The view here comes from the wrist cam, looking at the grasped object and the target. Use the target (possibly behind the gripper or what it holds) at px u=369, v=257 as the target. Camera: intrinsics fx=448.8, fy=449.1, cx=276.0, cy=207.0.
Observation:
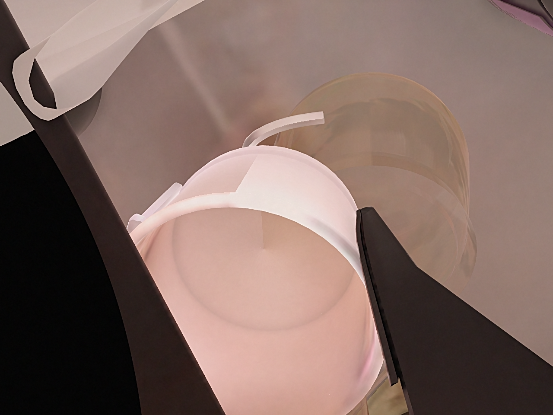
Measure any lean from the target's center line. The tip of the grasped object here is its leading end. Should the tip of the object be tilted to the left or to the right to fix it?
The tip should be tilted to the right.
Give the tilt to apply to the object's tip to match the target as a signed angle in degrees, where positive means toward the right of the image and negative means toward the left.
+3°
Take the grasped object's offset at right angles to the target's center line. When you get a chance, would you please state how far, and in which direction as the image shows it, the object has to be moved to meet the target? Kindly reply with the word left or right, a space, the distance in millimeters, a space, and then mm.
right 35.7 mm
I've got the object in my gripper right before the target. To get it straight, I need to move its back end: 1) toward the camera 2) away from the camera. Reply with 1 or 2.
2
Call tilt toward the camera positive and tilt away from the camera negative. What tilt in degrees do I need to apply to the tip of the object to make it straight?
+10°
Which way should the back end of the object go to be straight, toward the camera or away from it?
Away from the camera, by 10°.
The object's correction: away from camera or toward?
Away from the camera.
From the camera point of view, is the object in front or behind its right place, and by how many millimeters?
In front, 9.9 mm
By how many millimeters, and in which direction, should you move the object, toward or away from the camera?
9.9 mm away from the camera
